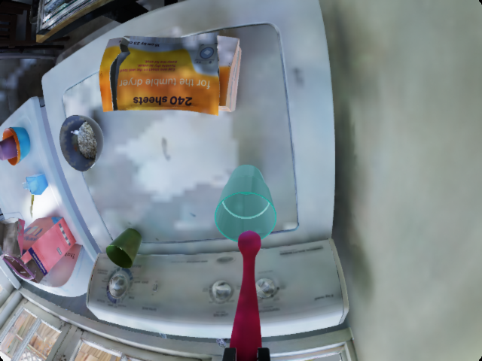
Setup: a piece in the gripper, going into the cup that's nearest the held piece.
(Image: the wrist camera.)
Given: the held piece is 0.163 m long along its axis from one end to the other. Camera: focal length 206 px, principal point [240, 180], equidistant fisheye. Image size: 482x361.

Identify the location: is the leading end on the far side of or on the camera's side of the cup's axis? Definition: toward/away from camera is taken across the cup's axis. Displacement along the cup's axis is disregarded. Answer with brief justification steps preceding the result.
Leading end at [249, 231], cup at [245, 219]
Gap along the axis ≈ 43.2 mm
Pushed straight in, it lands at [249, 211]
Its miss has a component of 8.0 px towards the camera
Scale that way ≈ 0.61 px/mm
Offset = 8.0 / 0.61 = 13.1 mm
Answer: camera's side
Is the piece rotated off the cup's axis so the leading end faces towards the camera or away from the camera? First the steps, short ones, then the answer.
If it were straight, the piece would be seen about 38° from end-on
It's seen about 33° from end-on
Its rear end leans 38 - 33 = 5° towards the camera, so its leading end points away from the camera
Answer: away
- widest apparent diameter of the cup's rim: 59 px
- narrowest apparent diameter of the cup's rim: 49 px
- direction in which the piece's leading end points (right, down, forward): [0.05, -0.32, 0.95]
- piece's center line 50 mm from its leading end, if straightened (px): [249, 261]
